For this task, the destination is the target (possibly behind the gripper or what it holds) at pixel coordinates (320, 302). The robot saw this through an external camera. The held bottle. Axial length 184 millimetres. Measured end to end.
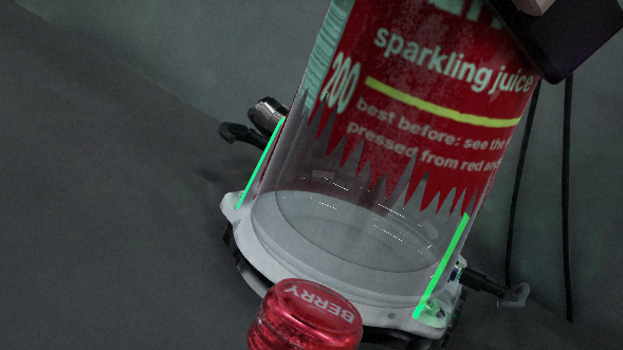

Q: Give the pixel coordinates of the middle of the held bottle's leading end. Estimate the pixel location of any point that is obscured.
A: (343, 256)

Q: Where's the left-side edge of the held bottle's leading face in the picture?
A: (255, 218)

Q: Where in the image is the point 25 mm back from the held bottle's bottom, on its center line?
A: (378, 172)

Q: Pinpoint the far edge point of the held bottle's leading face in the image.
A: (359, 223)

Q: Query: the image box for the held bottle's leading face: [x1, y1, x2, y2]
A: [252, 207, 433, 313]

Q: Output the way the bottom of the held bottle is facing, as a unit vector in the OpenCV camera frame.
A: [-0.33, 0.87, 0.38]

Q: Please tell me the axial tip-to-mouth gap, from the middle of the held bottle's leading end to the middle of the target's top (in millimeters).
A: 14

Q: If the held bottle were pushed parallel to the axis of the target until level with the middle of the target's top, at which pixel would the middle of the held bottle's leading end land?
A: (321, 301)

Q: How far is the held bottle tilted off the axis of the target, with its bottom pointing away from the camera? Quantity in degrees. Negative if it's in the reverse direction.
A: +2

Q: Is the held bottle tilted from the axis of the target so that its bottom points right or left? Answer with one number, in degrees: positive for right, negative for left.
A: +3

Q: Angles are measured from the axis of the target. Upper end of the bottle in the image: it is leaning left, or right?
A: left

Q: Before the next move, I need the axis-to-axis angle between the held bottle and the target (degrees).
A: 3
